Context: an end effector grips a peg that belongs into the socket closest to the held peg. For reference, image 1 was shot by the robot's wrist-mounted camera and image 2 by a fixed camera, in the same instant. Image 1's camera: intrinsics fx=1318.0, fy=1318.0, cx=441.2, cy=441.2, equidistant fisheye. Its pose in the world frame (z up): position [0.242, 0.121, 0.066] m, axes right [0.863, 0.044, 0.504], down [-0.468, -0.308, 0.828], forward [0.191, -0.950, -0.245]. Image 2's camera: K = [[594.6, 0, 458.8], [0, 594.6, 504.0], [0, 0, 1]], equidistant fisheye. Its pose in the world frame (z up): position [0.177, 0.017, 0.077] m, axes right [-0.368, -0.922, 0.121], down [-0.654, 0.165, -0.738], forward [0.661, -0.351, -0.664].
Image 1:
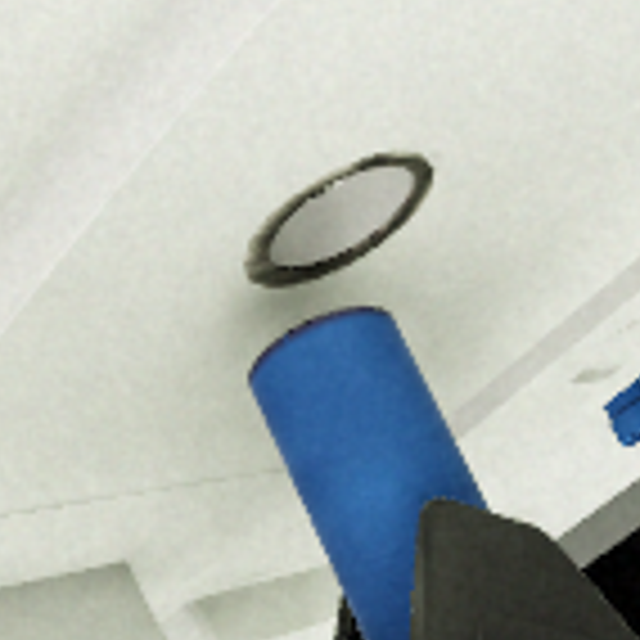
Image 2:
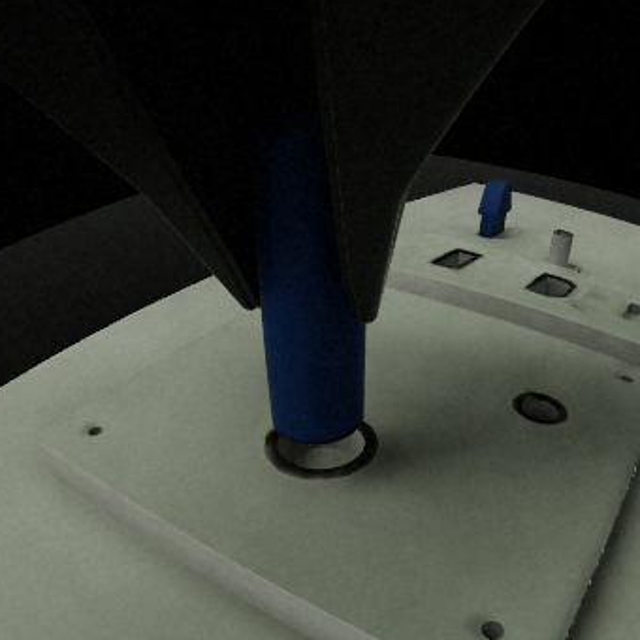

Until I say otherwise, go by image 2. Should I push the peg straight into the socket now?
Not yet. Swing the peg's back end 5.3 degrees to the far side, pivoting on its leading end. Move the peg 9.4 mm to the far side. Then push it straight in.
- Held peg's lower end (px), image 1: [319, 348]
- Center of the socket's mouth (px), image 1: [343, 220]
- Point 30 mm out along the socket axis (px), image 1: [492, 462]
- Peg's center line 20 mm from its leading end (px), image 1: [405, 527]
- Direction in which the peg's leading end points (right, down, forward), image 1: [-0.43, -0.85, 0.30]
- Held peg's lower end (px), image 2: [318, 416]
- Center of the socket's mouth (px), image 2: [321, 441]
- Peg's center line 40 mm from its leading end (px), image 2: [313, 184]
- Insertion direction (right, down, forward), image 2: [-0.12, 0.74, 0.66]
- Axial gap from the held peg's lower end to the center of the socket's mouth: 12.2 mm
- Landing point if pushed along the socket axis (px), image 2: [319, 472]
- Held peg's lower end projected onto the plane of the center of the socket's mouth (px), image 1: [262, 251]

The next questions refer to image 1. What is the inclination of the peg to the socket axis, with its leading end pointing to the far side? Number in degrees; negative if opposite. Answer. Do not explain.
+3.1
